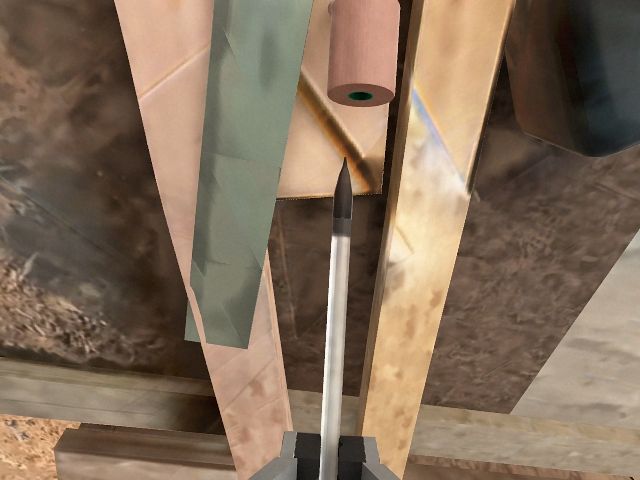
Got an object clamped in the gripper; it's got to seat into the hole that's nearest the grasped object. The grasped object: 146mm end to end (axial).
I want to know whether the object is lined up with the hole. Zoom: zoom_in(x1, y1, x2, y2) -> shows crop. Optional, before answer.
zoom_in(260, 80, 450, 270)
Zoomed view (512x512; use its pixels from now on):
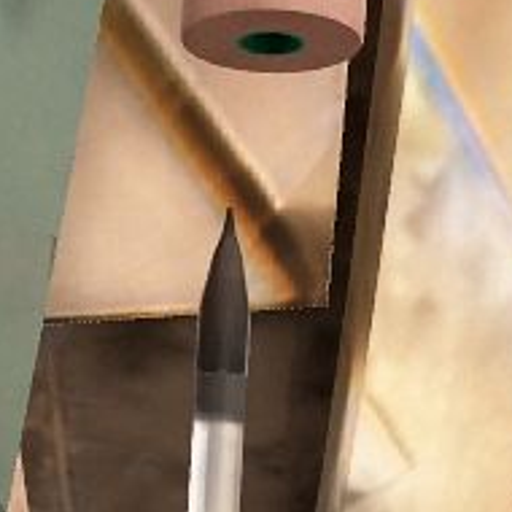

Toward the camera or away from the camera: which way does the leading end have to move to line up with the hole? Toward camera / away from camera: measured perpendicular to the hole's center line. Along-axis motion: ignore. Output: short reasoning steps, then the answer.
Leading end at (230, 208), hole at (270, 43)
Gap along the axis ≈ 23.3 mm
Pushed straight in, it lands at (239, 50)
Its miss has a component of 8.1 px away from the camera
Scale that way ≈ 2.4 px/mm
Offset = 8.1 / 2.4 = 3.4 mm
Final answer: Toward

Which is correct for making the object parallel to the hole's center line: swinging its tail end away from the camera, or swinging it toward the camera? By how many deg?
Away, 3°

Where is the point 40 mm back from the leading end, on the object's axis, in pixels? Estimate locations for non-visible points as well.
(215, 477)

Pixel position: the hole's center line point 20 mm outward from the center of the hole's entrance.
(262, 182)

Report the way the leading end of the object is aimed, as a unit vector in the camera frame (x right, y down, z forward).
[0.06, -1.00, 0.04]

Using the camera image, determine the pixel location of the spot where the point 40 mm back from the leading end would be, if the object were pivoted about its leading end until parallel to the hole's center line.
(214, 476)

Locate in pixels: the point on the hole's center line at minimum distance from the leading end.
(261, 204)
